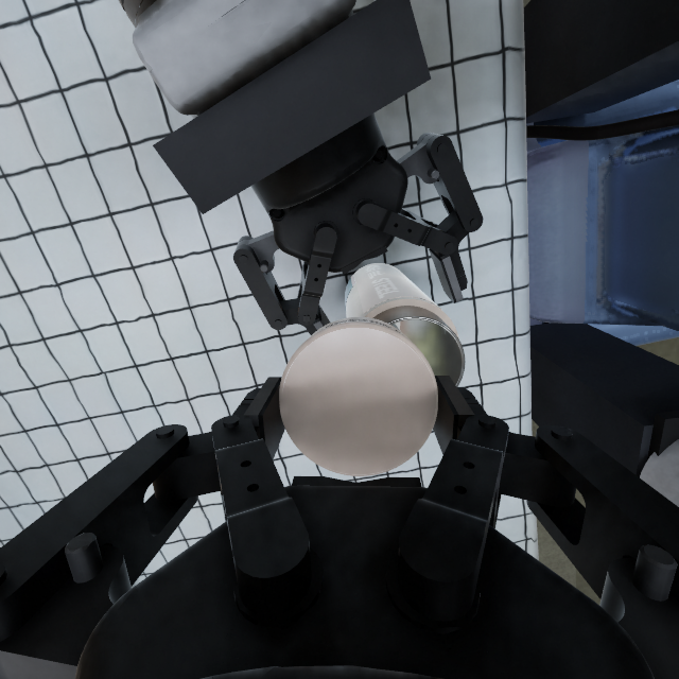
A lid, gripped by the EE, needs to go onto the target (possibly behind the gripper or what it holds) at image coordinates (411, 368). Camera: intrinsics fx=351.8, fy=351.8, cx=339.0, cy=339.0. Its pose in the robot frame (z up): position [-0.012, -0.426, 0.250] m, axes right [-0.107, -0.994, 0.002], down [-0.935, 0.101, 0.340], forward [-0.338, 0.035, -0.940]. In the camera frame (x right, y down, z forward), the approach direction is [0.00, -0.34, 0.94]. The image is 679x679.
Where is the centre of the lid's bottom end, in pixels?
(358, 384)
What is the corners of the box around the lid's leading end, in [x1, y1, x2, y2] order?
[291, 317, 426, 448]
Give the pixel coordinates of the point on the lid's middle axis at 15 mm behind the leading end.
(357, 393)
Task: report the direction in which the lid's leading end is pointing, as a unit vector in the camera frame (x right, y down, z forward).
[0.06, -0.14, 0.99]
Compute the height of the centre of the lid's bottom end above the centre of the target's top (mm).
16
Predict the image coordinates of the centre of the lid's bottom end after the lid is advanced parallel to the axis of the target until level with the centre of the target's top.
(356, 370)
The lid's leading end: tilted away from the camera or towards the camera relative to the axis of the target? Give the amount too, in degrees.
12° away
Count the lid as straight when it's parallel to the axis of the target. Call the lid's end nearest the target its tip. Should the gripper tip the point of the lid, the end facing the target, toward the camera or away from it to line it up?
Toward the camera
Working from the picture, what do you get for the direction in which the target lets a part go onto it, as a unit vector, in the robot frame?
[0.00, 0.00, -1.00]
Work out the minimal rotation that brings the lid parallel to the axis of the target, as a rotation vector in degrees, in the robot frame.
[2, -12, 0]
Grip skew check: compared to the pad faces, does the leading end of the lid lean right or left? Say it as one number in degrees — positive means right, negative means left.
0
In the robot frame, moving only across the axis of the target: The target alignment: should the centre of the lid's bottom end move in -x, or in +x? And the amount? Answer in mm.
2 mm -x
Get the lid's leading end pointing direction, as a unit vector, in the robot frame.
[-0.21, -0.04, -0.98]
